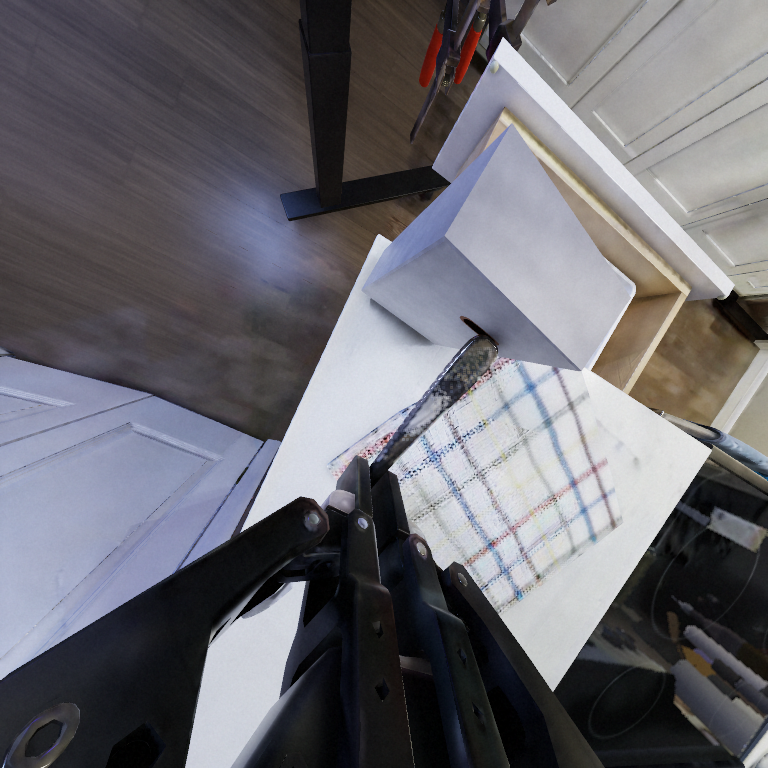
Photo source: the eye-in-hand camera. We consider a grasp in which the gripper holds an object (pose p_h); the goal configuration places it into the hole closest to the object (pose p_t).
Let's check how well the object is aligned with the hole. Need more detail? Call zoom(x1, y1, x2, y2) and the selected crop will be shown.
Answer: zoom(370, 280, 600, 510)
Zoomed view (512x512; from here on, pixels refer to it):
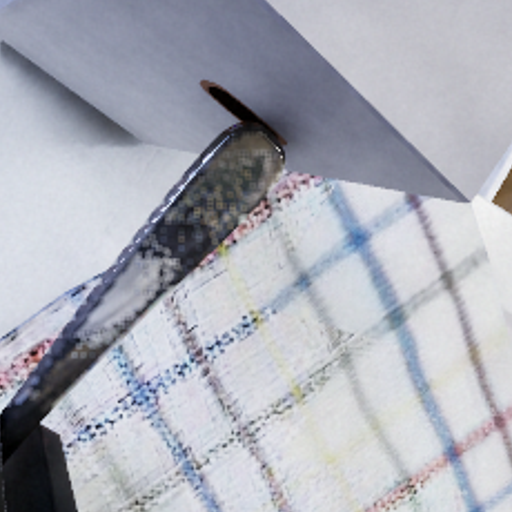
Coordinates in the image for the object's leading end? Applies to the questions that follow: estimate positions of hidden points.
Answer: (272, 134)
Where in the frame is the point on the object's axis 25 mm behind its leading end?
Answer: (191, 223)
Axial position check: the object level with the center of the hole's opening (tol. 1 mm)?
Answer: yes
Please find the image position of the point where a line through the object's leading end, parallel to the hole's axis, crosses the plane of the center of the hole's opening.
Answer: (274, 130)
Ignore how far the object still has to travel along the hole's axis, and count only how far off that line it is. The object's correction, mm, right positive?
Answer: -7 mm
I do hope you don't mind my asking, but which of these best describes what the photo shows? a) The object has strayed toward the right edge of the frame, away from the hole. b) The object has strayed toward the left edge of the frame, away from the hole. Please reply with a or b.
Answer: a
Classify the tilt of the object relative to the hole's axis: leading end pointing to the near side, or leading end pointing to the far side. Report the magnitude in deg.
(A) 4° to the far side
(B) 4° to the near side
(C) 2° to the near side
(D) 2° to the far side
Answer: B
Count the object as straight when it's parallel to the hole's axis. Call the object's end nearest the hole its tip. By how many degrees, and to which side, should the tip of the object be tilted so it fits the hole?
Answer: 10° to the left
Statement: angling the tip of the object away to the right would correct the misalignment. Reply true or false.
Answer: false
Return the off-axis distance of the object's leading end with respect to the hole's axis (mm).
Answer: 7
